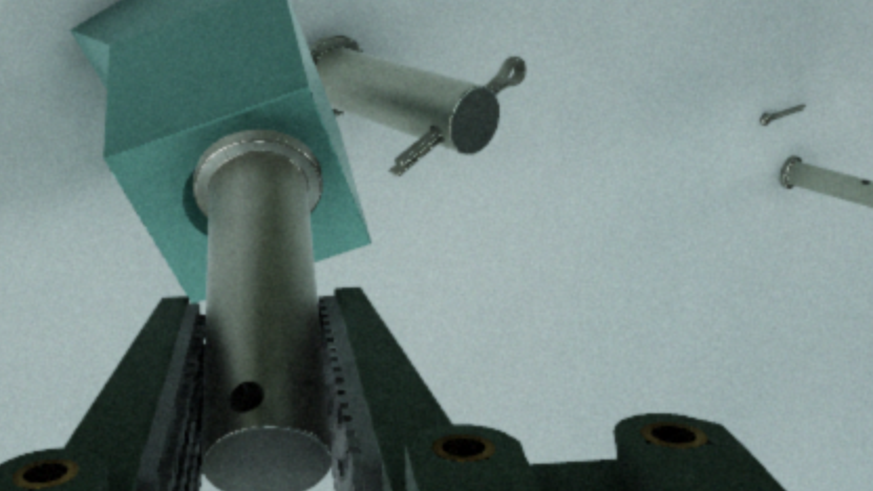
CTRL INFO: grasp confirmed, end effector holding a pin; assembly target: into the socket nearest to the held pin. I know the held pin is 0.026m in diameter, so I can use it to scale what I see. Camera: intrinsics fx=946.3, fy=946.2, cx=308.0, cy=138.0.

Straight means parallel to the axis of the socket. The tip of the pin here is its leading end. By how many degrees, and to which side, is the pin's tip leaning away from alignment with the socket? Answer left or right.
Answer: 4 degrees, right
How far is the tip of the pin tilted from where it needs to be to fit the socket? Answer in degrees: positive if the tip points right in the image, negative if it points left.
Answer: +4°
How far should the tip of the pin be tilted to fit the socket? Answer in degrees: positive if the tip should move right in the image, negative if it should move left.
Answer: -4°
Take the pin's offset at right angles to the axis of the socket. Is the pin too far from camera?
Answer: No
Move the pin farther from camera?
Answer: Yes
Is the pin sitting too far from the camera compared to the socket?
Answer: No
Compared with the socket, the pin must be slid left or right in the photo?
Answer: Left
